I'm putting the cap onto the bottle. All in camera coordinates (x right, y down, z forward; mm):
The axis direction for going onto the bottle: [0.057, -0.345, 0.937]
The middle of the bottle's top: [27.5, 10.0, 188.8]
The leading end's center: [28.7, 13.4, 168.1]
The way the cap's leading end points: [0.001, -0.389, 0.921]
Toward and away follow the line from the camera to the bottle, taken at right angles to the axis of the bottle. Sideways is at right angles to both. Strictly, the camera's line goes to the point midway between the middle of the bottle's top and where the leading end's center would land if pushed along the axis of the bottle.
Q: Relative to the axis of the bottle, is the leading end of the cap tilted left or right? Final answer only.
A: Left
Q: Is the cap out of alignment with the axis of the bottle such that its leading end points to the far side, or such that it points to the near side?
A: Near side
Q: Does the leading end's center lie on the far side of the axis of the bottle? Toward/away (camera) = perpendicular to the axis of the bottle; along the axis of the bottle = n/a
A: No
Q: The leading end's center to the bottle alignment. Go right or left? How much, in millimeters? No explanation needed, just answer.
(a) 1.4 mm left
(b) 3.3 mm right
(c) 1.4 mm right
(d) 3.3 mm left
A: d
